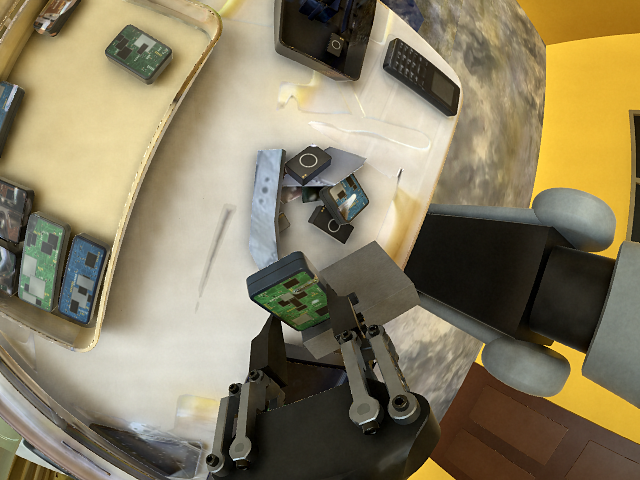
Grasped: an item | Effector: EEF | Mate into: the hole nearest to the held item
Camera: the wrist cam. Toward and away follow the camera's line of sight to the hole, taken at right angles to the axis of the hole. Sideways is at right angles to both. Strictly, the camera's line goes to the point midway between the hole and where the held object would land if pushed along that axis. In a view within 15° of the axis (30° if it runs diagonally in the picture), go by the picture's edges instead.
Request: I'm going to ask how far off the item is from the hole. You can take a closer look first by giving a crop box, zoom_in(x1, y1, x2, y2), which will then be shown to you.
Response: zoom_in(240, 220, 400, 380)
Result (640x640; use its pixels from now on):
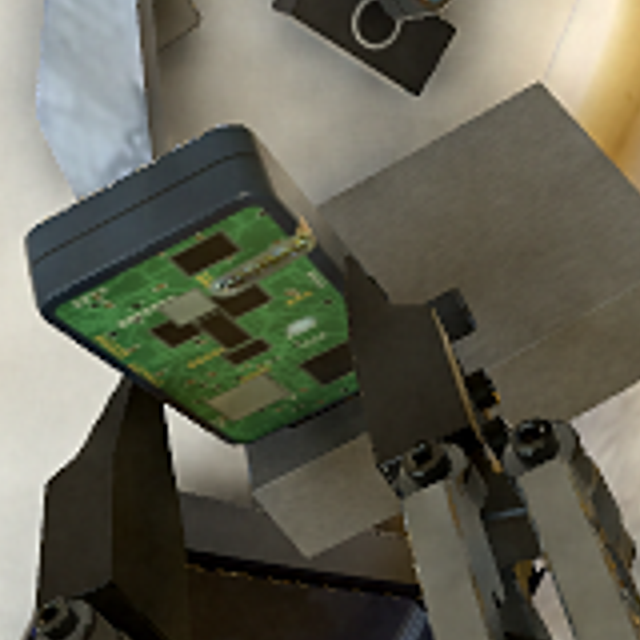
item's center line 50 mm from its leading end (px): (198, 273)
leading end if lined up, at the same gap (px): (365, 343)
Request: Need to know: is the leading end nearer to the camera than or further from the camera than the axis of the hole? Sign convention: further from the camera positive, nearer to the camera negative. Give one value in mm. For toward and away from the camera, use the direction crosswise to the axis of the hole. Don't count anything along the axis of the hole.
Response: 0
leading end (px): (315, 378)
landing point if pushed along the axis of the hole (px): (325, 392)
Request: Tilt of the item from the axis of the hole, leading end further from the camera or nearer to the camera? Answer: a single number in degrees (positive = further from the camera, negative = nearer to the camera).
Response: +26
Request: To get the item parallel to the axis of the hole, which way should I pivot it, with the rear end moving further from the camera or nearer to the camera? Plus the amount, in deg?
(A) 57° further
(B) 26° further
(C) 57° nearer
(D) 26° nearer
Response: B
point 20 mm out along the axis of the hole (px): (327, 285)
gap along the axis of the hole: 4 mm
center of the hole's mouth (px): (374, 357)
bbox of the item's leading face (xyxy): [223, 305, 414, 450]
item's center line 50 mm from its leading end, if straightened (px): (179, 182)
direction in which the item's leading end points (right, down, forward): [0.37, 0.54, 0.76]
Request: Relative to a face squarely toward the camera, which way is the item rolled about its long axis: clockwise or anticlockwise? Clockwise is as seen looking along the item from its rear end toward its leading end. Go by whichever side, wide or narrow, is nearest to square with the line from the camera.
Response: clockwise
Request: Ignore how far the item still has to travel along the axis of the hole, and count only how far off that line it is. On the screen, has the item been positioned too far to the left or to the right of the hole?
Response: It has been positioned too far to the left.
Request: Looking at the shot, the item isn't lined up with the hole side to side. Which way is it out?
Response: Left
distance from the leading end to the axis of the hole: 12 mm
